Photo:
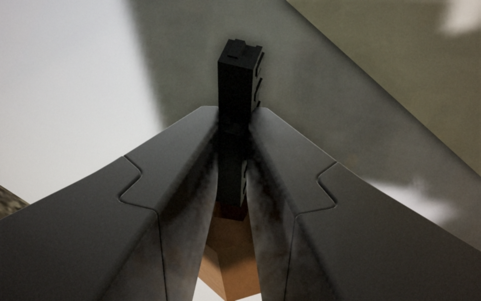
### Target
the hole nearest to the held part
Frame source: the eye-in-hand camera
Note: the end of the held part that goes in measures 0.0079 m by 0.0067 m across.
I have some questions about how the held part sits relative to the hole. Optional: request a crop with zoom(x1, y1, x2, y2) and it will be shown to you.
zoom(130, 60, 300, 230)
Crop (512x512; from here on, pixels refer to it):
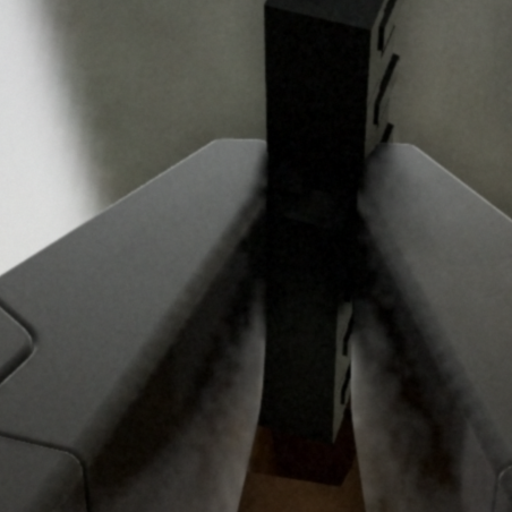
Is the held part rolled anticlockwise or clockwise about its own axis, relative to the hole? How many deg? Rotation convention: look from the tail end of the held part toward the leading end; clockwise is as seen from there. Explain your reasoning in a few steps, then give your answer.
Across its leading end, its midline runs from (264, 392) to (344, 415)
Matched to the hole, that would run from (263, 394) to (345, 413)
So it's rolled about 4° clockwise
Answer: 4° clockwise
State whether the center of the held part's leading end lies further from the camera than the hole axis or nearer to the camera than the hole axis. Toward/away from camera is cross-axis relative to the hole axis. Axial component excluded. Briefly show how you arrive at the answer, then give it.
Leading end at (304, 404), hole at (304, 440)
Gap along the axis ≈ 1.8 mm
Pushed straight in, it lands at (306, 417)
Its miss has a component of 22.3 px further from the camera
Scale that way ≈ 9.62 px/mm
Offset = 22.3 / 9.62 = 2.3 mm
Answer: further
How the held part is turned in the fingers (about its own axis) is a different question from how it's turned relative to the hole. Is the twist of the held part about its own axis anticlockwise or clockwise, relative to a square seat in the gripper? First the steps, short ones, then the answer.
Across its leading end, its midline runs from (264, 392) to (344, 415)
Square in the fingers, that would run from (261, 402) to (346, 405)
So it's rolled about 16° clockwise
Answer: clockwise
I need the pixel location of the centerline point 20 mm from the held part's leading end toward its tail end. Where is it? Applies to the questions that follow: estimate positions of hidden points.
(306, 255)
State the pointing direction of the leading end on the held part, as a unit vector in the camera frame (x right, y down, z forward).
[-0.02, 0.61, 0.79]
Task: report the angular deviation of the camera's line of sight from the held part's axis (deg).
32
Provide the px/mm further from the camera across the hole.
9.7
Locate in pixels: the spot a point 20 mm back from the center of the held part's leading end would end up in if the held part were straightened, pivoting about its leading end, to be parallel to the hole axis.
(279, 236)
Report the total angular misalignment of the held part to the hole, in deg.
8
